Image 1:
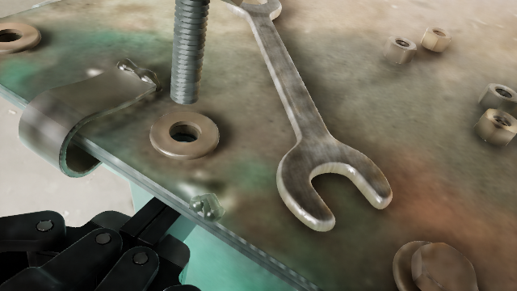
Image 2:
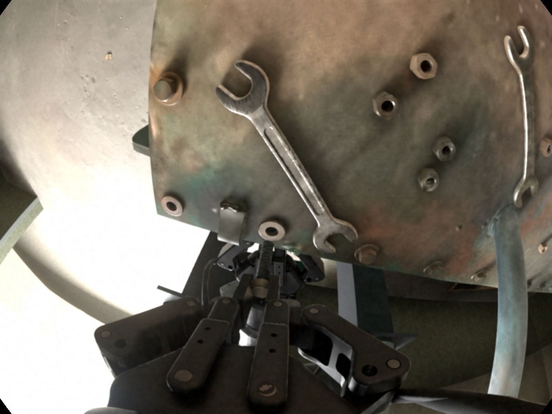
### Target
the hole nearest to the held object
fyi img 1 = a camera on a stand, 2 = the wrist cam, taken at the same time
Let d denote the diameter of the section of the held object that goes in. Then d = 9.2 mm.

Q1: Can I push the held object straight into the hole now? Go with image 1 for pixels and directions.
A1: Not yet. Tilt the held object's rear end 3° to the left, pivoting on its leading end. Move the held object 0.5 mm to the right. Then guide it straight in.
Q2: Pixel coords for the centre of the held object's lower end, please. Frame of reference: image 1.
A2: (184, 97)
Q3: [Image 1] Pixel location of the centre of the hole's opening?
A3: (185, 131)
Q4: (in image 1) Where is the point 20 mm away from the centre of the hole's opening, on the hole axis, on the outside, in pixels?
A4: (186, 84)
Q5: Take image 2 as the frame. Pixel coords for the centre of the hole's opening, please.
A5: (271, 231)
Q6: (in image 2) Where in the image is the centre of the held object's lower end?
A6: (268, 243)
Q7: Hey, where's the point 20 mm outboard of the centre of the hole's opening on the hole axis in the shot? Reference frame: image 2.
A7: (268, 249)
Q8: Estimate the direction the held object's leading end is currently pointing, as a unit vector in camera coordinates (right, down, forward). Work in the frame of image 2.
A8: [0.09, -0.58, 0.81]
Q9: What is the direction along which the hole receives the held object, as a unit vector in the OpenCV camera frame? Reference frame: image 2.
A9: [0.13, -0.61, 0.78]
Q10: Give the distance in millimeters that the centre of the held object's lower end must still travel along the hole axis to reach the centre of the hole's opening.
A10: 14.5 mm
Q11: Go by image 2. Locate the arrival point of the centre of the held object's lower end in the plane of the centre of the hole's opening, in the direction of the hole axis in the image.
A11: (271, 231)
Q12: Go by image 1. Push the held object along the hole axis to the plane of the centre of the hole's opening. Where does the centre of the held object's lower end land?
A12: (183, 131)
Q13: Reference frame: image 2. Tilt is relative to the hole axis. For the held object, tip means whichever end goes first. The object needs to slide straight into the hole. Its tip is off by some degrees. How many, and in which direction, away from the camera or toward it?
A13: 2 degrees, away from the camera.
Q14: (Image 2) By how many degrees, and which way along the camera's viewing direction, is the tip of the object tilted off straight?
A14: 2° away from the camera
